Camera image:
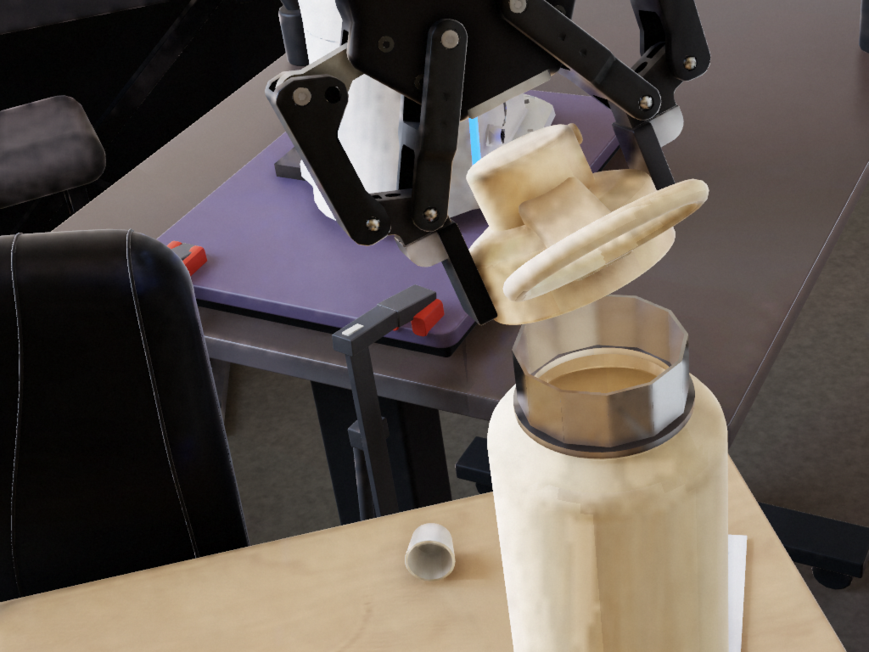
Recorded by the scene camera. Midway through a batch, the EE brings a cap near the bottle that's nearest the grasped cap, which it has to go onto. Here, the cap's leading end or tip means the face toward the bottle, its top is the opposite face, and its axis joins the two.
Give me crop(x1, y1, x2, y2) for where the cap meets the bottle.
crop(440, 110, 790, 460)
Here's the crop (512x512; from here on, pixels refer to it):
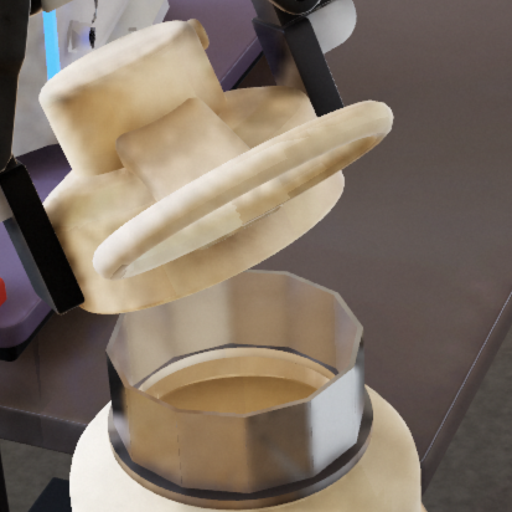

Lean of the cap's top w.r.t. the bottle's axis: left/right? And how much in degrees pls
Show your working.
Leading end at [209, 241]
30 mm back along its center line: [157, 130]
If it were straight, that would be at [201, 132]
The difference has a component of 44.5 px left
At about 4.29 px/mm, that's 44.5 / 4.29 = 10.4 mm
Its top leans asin(10.4 / 30) = 20° that way, so its leading end points right
Answer: left, 20°

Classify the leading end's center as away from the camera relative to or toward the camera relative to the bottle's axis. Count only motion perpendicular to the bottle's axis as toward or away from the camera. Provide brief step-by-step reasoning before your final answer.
Leading end at [209, 241], bottle at [233, 339]
Gap along the axis ≈ 30.3 mm
Pushed straight on, it lands at [216, 344]
Its miss has a component of 3.2 px toward the camera
Scale that way ≈ 2.33 px/mm
Offset = 3.2 / 2.33 = 1.4 mm
Answer: toward

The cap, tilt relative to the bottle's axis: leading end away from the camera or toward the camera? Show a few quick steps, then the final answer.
If it were straight, the cap would be seen about 58° from end-on
It's seen about 74° from end-on
Its top leans 74 - 58 = 16° away from the camera, so its leading end points toward the camera
Answer: toward
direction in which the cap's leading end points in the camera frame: [0.44, 0.86, 0.26]
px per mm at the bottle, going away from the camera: 2.3
